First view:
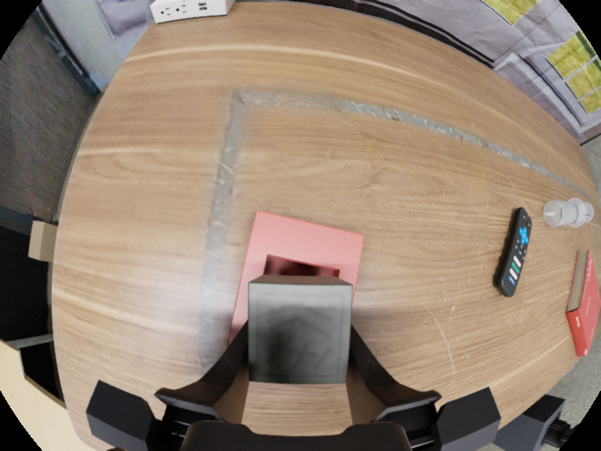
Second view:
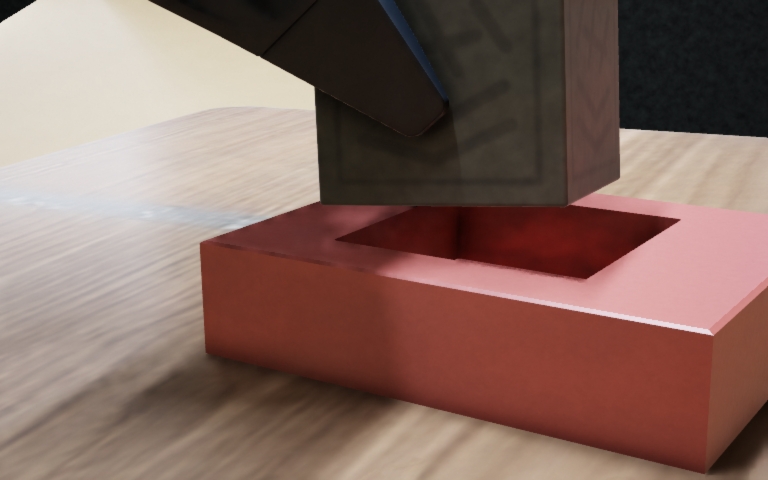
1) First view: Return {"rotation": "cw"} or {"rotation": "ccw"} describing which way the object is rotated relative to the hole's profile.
{"rotation": "ccw"}

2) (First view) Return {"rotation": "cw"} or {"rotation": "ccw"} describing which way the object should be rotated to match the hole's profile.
{"rotation": "cw"}

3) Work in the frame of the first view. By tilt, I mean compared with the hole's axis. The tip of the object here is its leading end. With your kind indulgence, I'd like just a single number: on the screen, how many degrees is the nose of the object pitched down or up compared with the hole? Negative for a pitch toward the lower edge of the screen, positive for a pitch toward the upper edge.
+4°

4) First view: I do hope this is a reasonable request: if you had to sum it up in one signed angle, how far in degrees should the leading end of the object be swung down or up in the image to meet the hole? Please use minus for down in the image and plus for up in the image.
-4°

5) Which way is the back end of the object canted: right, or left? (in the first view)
It's canted left.

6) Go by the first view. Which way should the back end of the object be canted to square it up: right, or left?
It should be canted right.

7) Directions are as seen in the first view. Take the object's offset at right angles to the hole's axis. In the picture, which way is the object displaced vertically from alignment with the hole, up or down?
Down

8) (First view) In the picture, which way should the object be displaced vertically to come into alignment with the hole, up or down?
Up

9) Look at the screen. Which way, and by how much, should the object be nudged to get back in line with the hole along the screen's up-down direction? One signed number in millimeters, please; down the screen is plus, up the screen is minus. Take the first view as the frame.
-8 mm
